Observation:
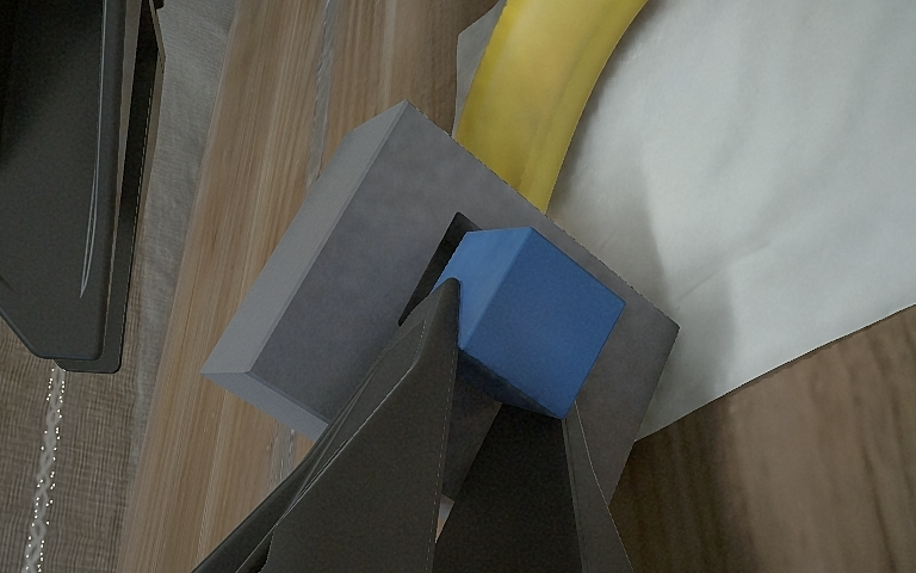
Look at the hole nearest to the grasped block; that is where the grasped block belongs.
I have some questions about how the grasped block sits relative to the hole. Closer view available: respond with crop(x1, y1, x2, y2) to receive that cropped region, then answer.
crop(270, 110, 630, 470)
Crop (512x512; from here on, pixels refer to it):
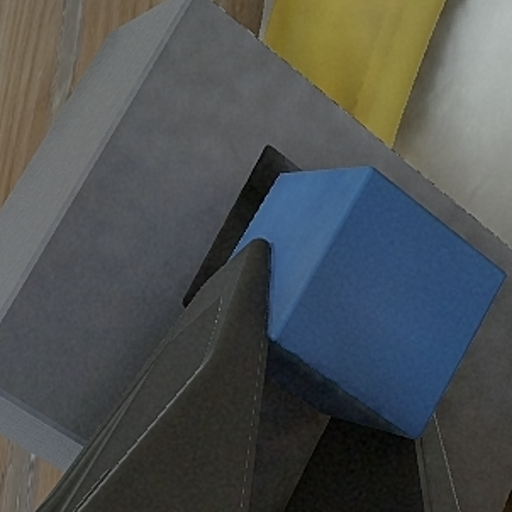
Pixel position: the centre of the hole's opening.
(296, 274)
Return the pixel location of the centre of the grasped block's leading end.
(302, 294)
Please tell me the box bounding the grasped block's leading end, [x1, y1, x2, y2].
[188, 171, 406, 415]
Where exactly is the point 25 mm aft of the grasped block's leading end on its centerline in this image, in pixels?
(393, 304)
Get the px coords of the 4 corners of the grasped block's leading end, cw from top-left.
(279, 171), (406, 268), (324, 415), (188, 324)
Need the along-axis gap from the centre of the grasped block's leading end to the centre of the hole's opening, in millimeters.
2.2 mm
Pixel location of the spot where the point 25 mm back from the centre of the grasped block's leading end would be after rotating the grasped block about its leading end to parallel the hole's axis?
(408, 283)
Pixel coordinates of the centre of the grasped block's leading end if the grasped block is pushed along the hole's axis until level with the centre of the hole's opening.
(294, 295)
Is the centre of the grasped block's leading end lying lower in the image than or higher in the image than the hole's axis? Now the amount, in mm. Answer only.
lower, 3.1 mm
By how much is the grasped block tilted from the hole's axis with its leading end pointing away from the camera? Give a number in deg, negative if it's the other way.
6
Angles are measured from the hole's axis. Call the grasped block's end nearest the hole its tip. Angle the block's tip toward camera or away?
toward
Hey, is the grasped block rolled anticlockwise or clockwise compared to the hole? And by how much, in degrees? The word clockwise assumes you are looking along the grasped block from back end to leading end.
0 degrees
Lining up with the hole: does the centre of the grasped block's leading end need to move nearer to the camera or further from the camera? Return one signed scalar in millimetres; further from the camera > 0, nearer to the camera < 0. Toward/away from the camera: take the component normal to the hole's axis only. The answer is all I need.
0.9
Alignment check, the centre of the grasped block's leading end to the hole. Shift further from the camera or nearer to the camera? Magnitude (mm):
further, 0.9 mm
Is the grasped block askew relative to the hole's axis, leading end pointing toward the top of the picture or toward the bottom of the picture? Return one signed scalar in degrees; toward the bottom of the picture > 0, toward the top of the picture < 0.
-6
